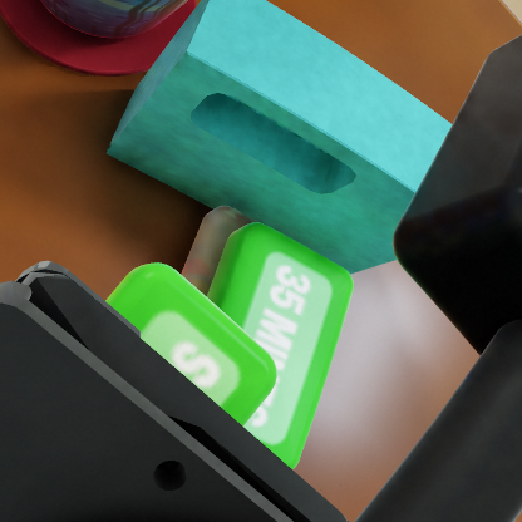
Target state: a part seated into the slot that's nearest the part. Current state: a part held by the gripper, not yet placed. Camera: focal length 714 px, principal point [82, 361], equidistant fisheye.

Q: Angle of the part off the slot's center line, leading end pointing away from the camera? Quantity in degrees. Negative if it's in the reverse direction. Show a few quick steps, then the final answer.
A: If it were straight, the part would be seen about 73° from end-on
It's seen about 80° from end-on
Its back end leans 80 - 73 = 7° away from the camera, so its leading end points towards the camera
=> -7
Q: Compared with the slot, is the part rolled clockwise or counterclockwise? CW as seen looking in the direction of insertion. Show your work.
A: Across its leading end, its midline runs from [158, 259] to [273, 361]
Matched to the slot, that would run from [158, 259] to [272, 361]
So it's rolled about 2° counterclockwise
=> Counterclockwise
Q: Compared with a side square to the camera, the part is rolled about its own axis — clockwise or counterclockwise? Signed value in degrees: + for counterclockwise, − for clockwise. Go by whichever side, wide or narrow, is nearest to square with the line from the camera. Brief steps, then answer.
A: Across its leading end, its midline runs from [158, 259] to [273, 361]
Square to the camera, that would run from [156, 261] to [278, 361]
So it's rolled about 13° clockwise
=> -13
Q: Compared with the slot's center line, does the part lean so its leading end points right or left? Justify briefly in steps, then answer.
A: Leading end at [217, 311]
10 mm back along its center line: [194, 339]
If it were straight, that would be at [204, 344]
The difference has a component of 11.6 px left
At about 3.73 px/mm, that's 11.6 / 3.73 = 3.1 mm
Its back end leans asin(3.1 / 10) = 18° that way, so its leading end points right
=> Right
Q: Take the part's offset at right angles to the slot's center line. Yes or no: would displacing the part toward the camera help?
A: No
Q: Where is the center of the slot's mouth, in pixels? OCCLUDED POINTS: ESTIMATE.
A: [273, 146]
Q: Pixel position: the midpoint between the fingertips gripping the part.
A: [121, 426]
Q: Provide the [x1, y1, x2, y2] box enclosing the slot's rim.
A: [183, 87, 364, 197]
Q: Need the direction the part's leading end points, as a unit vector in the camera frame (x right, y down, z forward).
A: [0.64, -0.77, -0.01]
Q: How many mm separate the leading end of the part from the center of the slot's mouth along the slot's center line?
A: 60.7 mm
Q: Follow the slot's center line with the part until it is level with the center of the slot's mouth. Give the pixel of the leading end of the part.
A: [282, 130]
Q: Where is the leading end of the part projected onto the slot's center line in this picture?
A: [210, 320]
